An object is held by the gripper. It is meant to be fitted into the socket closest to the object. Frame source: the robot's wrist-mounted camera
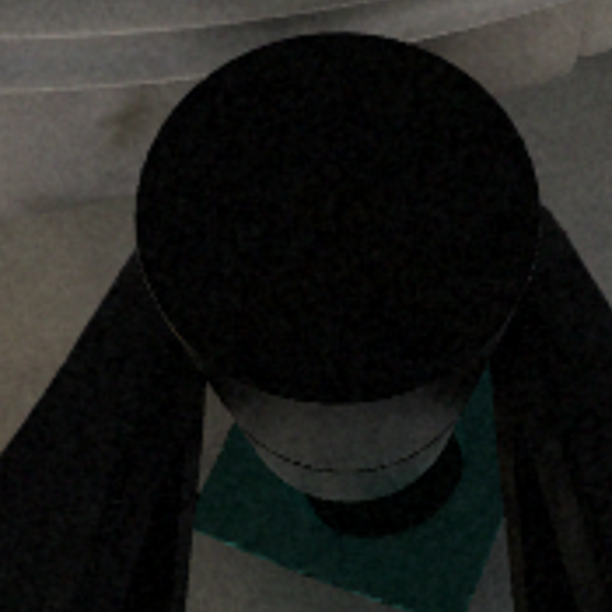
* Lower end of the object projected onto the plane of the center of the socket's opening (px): (360, 425)
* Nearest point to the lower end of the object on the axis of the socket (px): (359, 429)
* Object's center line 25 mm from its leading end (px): (346, 364)
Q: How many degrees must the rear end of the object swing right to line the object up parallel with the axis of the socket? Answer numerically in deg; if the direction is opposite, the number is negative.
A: -4
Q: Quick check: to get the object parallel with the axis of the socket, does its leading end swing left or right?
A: Right
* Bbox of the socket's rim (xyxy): [274, 360, 466, 537]
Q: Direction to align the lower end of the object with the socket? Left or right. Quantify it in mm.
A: 1.2 mm right
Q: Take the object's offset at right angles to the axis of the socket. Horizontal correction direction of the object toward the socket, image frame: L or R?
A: R
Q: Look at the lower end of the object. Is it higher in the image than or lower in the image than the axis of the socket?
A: Higher
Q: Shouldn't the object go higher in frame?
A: No
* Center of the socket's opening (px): (370, 448)
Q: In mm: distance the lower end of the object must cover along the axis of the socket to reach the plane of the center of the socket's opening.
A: Hard to tell when looking along the axis: probably 12 to 29 mm. A side view would settle it.
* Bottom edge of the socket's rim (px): (370, 537)
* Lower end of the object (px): (349, 404)
